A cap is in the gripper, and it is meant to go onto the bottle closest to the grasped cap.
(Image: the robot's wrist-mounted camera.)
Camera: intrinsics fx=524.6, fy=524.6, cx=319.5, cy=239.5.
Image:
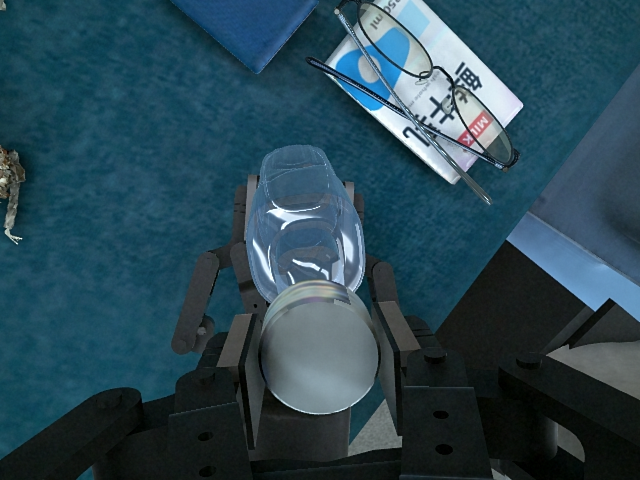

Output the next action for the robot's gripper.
Tilt the cap's tail end 7° further from the camera, pivoting on its leading end. Move the cap 2 mm nearer to the camera. Then push it straight on.
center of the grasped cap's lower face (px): (317, 333)
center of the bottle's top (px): (310, 279)
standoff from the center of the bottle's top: 37 mm
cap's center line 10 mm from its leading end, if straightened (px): (319, 350)
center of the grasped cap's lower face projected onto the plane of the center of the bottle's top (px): (311, 284)
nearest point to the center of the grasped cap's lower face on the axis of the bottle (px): (316, 328)
